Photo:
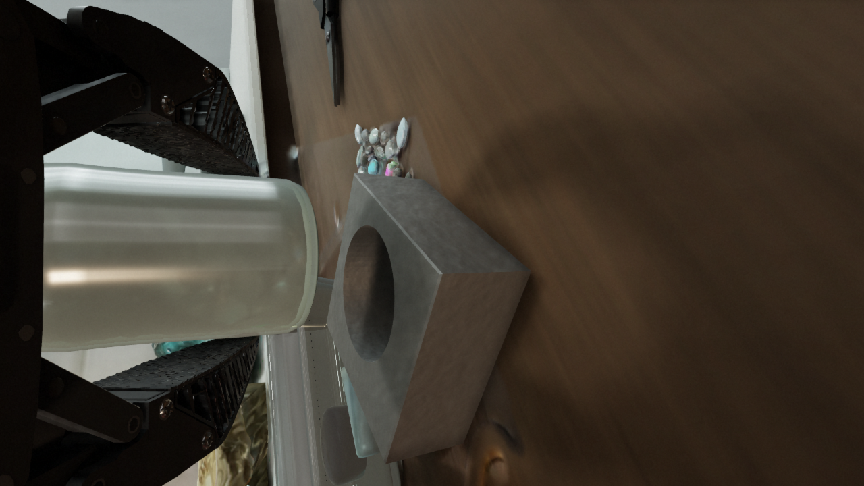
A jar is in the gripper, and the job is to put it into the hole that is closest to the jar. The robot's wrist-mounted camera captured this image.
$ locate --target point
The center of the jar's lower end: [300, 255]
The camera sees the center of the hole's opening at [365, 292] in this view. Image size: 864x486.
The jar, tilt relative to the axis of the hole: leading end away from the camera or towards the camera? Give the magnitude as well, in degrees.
1 deg away
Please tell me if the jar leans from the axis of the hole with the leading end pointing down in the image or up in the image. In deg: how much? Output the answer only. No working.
0 deg
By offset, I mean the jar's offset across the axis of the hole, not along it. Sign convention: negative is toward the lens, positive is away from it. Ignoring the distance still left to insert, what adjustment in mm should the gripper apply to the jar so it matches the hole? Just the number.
8.8
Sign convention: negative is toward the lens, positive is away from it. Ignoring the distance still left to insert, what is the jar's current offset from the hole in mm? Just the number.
-8.8
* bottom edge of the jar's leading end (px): [300, 324]
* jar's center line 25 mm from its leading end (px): [239, 256]
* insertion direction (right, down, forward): [0.86, 0.01, 0.50]
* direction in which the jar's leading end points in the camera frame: [0.85, 0.01, 0.53]
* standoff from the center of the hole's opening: 34.0 mm
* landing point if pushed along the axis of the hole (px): [371, 255]
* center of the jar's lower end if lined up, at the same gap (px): [295, 296]
